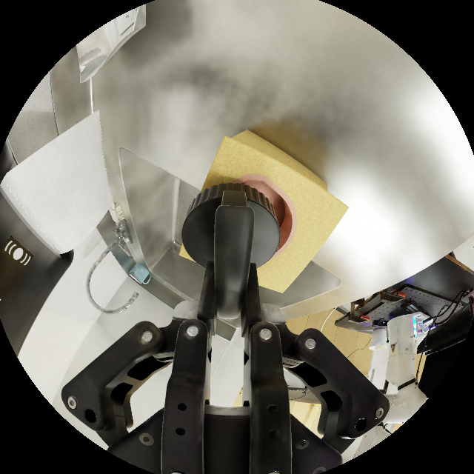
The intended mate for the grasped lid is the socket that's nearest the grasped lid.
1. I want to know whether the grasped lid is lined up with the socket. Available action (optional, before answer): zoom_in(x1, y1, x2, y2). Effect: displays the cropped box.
zoom_in(120, 140, 360, 380)
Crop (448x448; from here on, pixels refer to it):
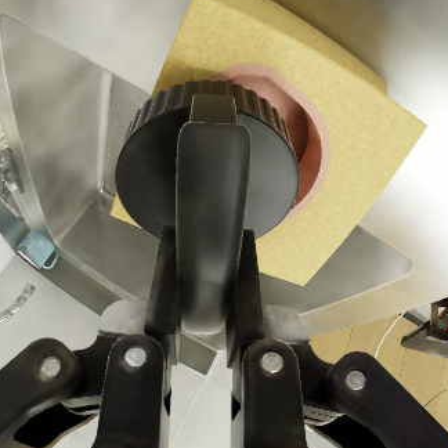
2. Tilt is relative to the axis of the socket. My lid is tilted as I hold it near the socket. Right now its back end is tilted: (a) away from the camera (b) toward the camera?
a
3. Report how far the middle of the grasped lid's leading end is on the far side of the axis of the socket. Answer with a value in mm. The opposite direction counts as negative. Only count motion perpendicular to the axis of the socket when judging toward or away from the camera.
-5
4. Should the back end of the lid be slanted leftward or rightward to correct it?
It should be slanted leftward.
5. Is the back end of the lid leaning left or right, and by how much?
Right, 3°
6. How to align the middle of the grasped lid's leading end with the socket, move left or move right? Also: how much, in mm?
right, 15 mm
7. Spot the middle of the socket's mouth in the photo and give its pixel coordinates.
[243, 161]
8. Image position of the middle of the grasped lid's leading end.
[207, 157]
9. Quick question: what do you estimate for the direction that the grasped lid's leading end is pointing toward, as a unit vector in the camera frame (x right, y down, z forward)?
[-0.01, -0.63, 0.77]
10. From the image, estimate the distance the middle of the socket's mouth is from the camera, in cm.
14.1 cm
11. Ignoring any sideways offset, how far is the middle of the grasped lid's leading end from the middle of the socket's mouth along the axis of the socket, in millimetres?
7 mm
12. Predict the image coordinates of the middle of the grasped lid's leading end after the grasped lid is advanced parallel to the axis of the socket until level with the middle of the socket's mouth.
[208, 150]
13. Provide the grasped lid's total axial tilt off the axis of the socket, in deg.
10°
